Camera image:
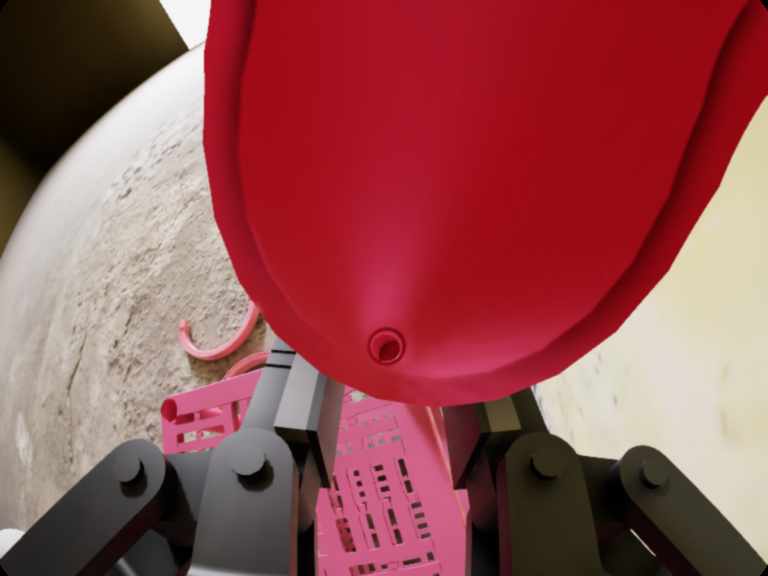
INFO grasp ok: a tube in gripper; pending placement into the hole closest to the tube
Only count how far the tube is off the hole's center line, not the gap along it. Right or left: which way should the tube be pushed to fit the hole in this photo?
It should be pushed to the left.

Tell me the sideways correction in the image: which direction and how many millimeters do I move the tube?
Left, 1.1 mm

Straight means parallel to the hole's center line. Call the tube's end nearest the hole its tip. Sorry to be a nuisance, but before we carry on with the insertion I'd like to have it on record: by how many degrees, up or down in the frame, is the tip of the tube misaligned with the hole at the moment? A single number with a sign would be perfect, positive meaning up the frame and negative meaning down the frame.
+14°

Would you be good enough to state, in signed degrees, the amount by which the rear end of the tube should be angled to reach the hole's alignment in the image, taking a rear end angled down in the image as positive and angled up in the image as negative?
-14°

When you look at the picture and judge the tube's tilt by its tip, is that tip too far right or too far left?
The tip is too far left.

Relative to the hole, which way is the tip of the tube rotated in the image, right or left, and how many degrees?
Left, 13 degrees

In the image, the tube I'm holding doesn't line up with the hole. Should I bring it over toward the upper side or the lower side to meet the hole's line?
upper

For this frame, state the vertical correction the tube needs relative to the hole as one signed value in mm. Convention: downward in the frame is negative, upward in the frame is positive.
+4.0 mm
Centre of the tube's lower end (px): (385, 348)
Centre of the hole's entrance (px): (386, 345)
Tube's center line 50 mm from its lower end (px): (387, 343)
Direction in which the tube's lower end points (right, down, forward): [-0.01, 0.23, 0.97]
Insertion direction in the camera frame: [0.23, 0.45, 0.86]
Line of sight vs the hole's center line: 22°
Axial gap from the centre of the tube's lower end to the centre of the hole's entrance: 6.8 mm
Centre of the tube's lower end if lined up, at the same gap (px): (384, 342)
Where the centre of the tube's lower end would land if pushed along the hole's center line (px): (388, 351)
